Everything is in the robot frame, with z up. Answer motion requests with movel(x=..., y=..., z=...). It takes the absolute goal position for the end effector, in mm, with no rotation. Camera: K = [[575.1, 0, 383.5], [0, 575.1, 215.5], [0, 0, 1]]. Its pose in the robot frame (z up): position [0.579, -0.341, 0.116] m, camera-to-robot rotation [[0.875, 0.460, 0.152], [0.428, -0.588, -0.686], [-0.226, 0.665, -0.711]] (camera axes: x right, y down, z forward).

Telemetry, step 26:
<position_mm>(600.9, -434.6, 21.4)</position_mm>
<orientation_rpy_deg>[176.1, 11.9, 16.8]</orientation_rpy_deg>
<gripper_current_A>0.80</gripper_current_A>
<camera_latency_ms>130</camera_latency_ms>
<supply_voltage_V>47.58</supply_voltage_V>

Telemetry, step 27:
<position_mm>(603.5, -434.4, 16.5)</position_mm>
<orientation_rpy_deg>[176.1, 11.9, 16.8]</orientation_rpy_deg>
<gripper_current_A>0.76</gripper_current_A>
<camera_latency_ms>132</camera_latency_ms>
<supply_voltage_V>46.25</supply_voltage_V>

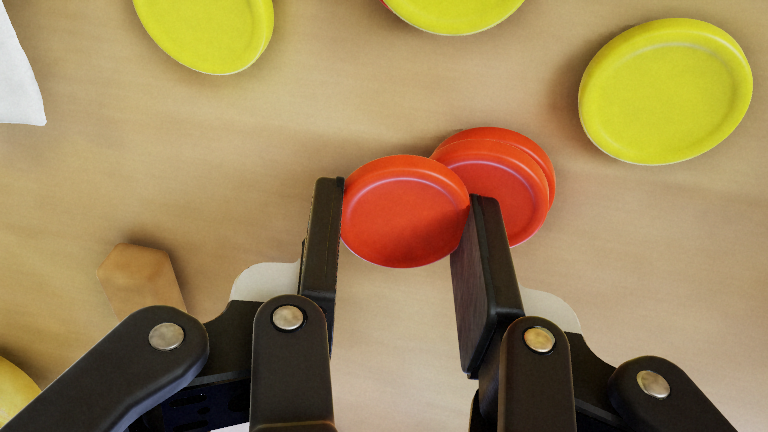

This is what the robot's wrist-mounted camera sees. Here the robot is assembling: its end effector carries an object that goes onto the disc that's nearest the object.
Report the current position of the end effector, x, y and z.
(603.5, -434.4, 16.5)

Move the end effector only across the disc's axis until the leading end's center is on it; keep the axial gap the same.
movel(x=619.3, y=-426.3, z=16.5)
